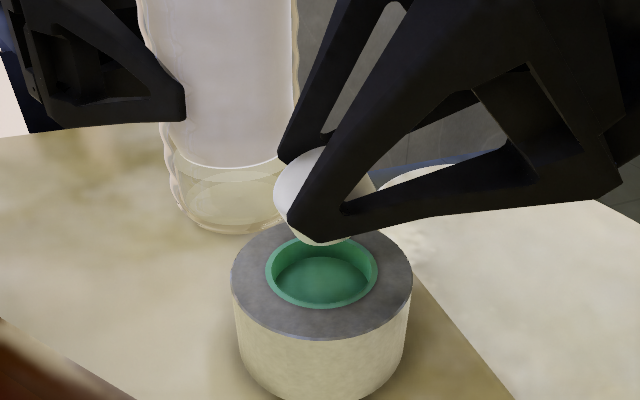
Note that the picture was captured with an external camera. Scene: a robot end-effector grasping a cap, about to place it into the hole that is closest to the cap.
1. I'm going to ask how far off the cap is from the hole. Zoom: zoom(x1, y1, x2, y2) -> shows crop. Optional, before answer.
zoom(170, 150, 390, 370)
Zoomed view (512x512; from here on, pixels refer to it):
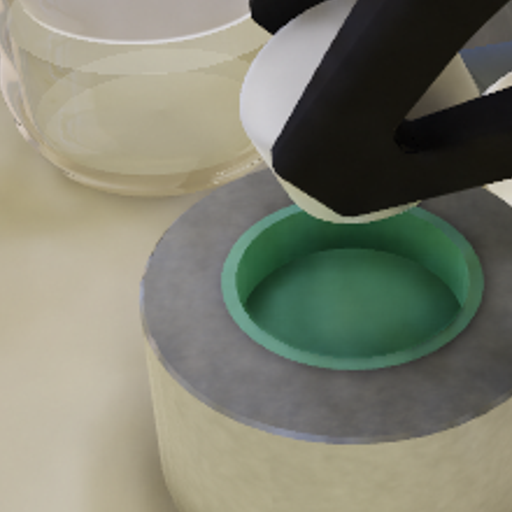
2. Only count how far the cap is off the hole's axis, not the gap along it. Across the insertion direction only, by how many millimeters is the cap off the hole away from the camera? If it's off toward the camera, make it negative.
+10.9 mm
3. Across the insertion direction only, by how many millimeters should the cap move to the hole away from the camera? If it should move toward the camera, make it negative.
-10.9 mm
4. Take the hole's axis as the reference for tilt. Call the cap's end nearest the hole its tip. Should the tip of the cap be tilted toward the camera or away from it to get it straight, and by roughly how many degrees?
Toward the camera, 14°
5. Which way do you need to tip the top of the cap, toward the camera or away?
away
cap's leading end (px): (379, 135)
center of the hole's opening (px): (352, 273)
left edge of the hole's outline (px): (236, 271)
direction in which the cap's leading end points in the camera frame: [0.40, 0.64, 0.66]
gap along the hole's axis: 16.3 mm
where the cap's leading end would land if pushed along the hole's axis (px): (377, 225)
